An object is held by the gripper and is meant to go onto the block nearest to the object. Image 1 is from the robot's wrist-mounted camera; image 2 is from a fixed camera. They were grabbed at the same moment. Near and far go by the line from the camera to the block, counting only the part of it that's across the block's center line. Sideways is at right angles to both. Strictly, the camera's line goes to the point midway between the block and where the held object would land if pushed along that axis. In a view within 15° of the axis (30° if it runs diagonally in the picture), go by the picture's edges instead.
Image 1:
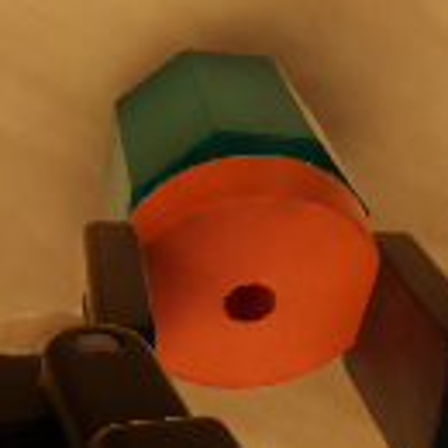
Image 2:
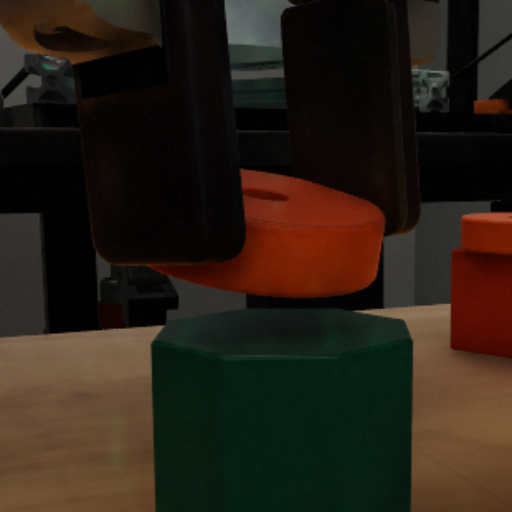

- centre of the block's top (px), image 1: (241, 246)
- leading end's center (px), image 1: (240, 255)
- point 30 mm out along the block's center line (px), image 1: (278, 353)
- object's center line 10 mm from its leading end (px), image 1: (249, 301)
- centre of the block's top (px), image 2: (285, 328)
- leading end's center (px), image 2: (253, 259)
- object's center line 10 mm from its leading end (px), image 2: (262, 193)
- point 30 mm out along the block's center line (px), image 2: (284, 127)
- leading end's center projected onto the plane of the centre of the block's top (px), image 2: (254, 327)
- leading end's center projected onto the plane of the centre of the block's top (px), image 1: (228, 222)
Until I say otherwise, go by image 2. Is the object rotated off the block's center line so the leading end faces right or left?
left
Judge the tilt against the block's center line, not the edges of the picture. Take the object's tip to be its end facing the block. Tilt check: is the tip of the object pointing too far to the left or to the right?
left
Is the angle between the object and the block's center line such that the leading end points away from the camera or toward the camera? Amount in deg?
away, 8°
